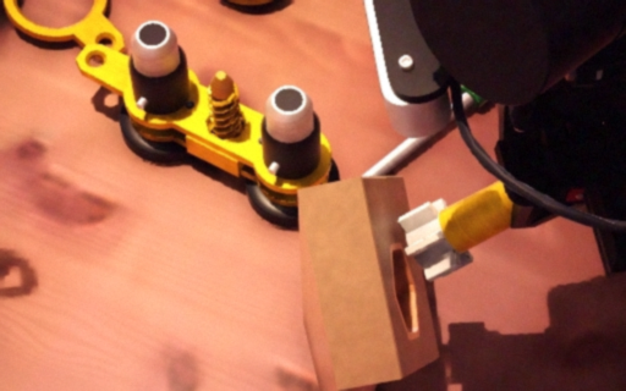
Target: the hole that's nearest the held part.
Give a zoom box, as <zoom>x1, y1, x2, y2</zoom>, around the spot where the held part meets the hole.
<zoom>316, 81, 626, 391</zoom>
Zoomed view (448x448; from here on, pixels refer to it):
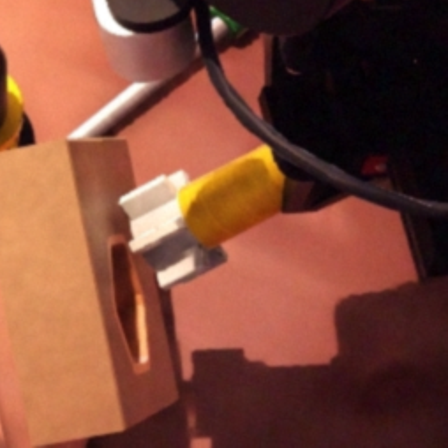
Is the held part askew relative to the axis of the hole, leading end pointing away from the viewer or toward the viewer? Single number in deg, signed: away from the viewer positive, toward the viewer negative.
12
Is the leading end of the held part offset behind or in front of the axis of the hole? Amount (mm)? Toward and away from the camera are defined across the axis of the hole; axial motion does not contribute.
Hard to tell from this view: probably between 1.0 mm behind and 12.0 mm behind. I'd look again from closer, or from another side.
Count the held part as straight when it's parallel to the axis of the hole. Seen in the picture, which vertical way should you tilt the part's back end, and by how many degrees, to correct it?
Down, 15°
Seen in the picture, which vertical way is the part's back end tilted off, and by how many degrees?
Up, 15°
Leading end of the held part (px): [148, 243]
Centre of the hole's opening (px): [129, 303]
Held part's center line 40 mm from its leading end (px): [259, 185]
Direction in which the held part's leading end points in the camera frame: [-0.79, 0.44, 0.42]
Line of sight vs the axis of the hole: 78 degrees
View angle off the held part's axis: 67 degrees
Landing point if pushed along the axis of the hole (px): [124, 247]
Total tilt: 19 degrees
